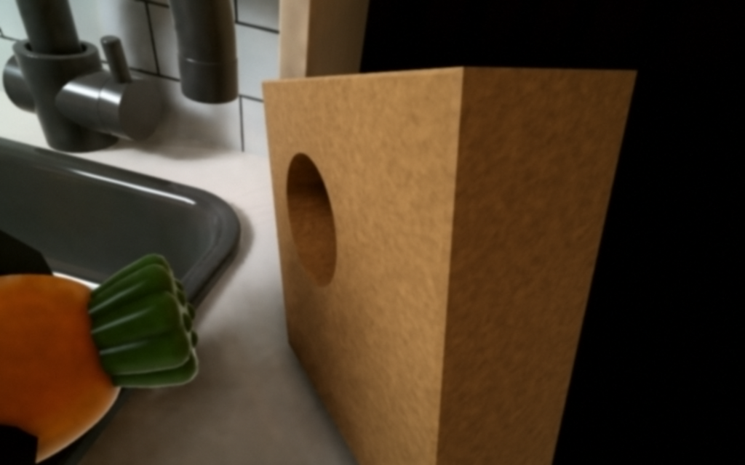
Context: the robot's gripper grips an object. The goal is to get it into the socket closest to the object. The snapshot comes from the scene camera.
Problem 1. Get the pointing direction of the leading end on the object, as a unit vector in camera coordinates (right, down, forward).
[0.87, -0.26, 0.43]

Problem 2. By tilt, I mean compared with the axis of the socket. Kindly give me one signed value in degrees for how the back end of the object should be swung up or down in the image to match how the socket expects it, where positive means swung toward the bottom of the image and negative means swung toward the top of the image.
-4°

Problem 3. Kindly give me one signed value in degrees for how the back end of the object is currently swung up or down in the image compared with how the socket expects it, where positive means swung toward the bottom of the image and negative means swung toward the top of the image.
+4°

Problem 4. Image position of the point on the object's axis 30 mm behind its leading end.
(41, 359)

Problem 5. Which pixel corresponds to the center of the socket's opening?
(308, 221)

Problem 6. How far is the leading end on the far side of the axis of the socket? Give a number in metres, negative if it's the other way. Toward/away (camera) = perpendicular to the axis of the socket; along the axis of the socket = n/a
0.0146

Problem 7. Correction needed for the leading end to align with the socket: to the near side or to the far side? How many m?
near side, 0.0146 m

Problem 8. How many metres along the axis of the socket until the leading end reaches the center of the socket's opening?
0.0278 m

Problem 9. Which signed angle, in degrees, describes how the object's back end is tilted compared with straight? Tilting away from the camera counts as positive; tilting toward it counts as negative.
+2°

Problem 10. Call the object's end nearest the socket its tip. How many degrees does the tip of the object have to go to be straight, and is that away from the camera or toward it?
2°, away from the camera

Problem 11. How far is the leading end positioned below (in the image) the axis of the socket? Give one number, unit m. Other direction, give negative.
0.0151

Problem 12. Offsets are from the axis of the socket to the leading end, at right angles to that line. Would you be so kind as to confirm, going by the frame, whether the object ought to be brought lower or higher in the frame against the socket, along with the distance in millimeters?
Higher, 15.1 mm

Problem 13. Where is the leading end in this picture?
(194, 310)

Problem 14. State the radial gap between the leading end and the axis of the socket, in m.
0.0210 m

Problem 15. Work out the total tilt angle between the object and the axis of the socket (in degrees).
5°
